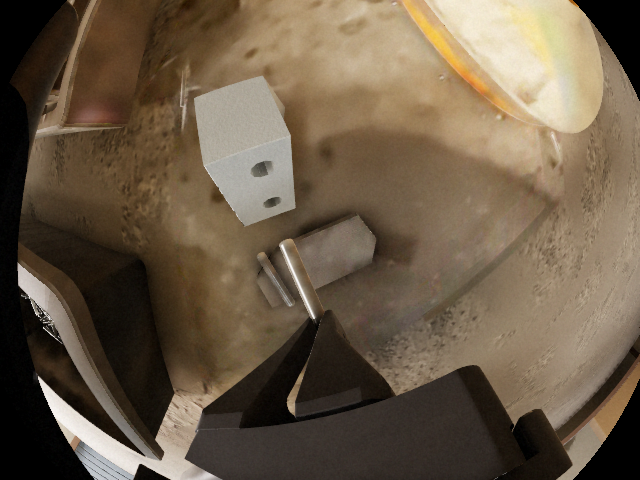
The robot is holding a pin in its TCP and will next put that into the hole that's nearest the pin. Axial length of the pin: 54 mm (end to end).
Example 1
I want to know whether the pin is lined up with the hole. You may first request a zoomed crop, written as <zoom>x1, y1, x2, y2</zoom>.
<zoom>190, 160, 350, 320</zoom>
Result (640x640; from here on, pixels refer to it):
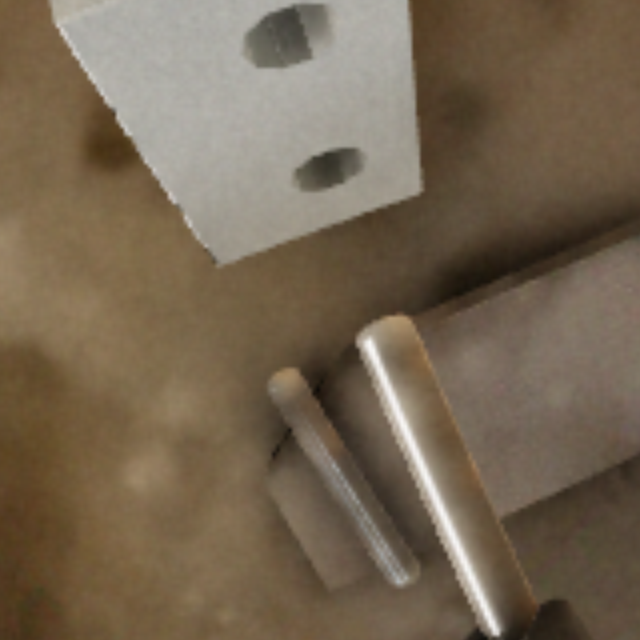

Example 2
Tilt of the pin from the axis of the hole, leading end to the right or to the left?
left

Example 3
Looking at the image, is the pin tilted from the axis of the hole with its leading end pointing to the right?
no
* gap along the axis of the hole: 22.8 mm
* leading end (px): [380, 322]

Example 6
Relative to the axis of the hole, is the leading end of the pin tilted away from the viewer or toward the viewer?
toward

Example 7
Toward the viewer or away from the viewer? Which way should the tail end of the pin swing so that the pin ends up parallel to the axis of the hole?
toward
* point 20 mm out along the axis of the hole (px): [378, 305]
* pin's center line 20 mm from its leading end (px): [445, 472]
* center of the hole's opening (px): [329, 170]
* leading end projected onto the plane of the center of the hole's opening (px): [323, 166]
